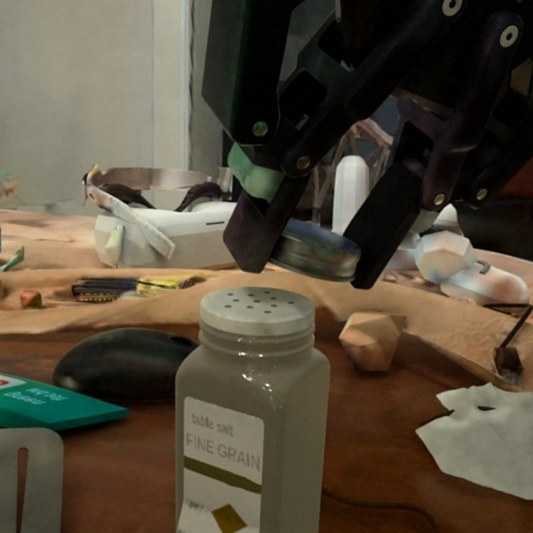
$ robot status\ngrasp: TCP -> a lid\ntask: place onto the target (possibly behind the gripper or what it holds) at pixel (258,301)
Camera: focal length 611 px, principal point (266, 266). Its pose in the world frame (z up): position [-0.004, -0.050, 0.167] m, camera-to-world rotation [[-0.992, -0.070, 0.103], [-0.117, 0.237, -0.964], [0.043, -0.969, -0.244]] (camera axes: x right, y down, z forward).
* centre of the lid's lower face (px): (297, 259)
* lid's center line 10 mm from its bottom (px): (305, 234)
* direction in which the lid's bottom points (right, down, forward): [-0.30, 0.93, 0.23]
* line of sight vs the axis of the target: 72.6°
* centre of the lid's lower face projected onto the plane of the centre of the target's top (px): (295, 286)
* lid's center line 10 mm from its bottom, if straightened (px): (298, 232)

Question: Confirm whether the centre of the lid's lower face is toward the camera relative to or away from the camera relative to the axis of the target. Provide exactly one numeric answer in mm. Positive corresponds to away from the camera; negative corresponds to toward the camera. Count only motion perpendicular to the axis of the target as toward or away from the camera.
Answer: 21.5

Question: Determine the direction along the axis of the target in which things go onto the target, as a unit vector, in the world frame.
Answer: [0.00, 0.00, -1.00]

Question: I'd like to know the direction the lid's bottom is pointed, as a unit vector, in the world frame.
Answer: [0.25, 0.03, -0.97]

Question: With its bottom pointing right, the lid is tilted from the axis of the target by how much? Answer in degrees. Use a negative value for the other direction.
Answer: -14.7

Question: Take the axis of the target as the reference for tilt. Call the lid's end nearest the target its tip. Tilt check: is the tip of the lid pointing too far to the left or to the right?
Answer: left

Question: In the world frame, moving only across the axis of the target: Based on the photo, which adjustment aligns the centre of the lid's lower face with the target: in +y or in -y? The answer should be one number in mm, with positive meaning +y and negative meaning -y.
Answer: 22.5

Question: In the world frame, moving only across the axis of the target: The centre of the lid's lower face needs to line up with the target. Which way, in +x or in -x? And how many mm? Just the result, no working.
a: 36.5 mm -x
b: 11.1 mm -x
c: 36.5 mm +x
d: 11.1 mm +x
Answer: d
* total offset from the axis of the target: 25.1 mm
